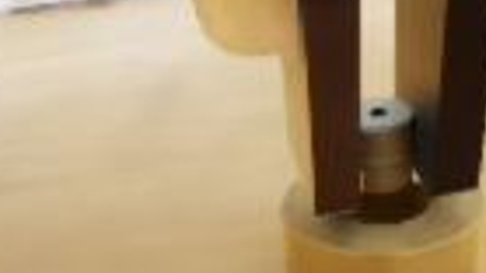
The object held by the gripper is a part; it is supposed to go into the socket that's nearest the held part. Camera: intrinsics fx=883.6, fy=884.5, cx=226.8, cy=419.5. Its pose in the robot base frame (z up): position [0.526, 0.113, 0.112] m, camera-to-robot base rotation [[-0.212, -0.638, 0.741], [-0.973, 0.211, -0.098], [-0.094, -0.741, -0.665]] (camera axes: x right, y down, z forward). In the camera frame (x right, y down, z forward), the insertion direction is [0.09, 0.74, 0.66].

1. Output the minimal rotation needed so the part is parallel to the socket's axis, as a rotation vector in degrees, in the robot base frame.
[3, 5, 0]

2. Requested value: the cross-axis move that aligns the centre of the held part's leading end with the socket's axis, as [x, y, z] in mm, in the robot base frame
[0.0, -0.5, 0.0]

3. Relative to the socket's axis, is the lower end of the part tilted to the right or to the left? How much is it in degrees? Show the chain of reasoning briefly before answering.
Lower end at [378, 175]
10 mm back along its center line: [378, 114]
If it were straight, that would be at [380, 111]
The difference has a component of 1.5 px to the left
At about 7.0 px/mm, that's 1.5 / 7.0 = 0.2 mm
Its tail end leans asin(0.2 / 10) = 1° that way, so its lower end points to the right
Answer: Right, 1°

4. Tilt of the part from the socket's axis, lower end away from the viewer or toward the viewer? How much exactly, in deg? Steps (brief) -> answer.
Lower end at [378, 175]
10 mm back along its center line: [378, 114]
If it were straight, that would be at [380, 111]
The difference has a component of 2.8 px toward the viewer
At about 2.89 px/mm, that's 2.8 / 2.89 = 1.0 mm
Its tail end leans asin(1.0 / 10) = 6° that way, so its lower end points away from the viewer
Answer: Away, 6°

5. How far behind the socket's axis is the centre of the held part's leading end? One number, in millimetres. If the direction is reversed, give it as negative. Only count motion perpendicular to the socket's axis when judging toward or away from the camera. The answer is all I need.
-0.2

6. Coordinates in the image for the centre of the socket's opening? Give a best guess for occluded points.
[381, 199]

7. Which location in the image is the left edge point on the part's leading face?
[344, 176]

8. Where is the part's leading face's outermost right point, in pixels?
[414, 173]

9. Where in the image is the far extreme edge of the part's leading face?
[379, 156]

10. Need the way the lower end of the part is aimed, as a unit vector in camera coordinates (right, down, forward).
[0.13, 0.67, 0.73]

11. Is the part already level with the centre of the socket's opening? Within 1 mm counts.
No

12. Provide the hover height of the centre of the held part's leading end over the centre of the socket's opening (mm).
4.2 mm

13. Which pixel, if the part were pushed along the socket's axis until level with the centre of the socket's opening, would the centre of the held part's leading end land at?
[378, 199]

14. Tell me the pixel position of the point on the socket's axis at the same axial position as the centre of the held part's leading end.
[382, 174]
